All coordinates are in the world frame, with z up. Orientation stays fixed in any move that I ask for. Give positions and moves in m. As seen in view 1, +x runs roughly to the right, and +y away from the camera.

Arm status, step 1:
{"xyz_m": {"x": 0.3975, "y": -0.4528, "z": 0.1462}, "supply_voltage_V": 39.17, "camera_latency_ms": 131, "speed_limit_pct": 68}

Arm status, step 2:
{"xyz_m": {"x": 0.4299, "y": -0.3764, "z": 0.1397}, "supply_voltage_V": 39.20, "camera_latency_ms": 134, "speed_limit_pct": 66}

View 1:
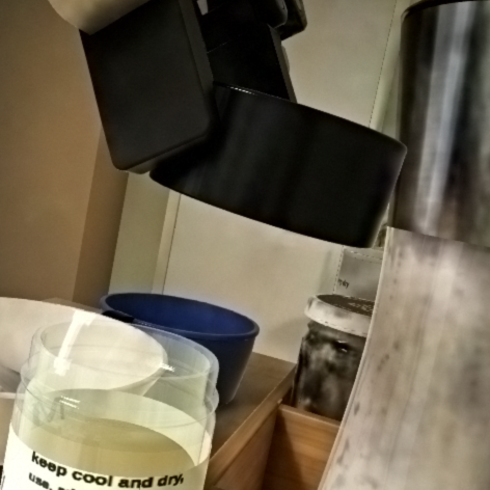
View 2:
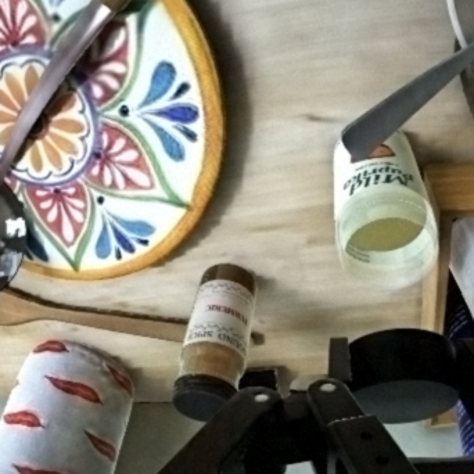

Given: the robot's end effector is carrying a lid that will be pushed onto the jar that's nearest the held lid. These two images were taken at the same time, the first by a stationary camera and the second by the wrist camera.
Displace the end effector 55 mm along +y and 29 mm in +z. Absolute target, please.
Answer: {"x": 0.4299, "y": -0.3214, "z": 0.1687}
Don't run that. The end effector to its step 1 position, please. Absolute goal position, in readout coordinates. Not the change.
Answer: {"x": 0.3975, "y": -0.4528, "z": 0.1462}
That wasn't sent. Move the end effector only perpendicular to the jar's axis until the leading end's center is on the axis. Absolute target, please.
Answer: {"x": 0.4068, "y": -0.3669, "z": 0.1397}
